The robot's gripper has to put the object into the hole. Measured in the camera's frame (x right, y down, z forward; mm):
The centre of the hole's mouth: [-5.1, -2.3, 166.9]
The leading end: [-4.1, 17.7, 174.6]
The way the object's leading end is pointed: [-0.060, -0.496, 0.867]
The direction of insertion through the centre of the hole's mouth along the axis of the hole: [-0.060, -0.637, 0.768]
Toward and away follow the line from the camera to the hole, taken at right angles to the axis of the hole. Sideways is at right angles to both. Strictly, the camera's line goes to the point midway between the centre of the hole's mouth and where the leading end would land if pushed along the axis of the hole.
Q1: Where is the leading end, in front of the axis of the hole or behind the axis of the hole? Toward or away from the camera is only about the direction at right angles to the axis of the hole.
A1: Behind
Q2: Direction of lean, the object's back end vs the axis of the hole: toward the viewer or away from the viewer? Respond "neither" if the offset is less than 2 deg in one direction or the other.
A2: Toward
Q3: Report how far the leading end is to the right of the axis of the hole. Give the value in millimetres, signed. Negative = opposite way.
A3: 0.1
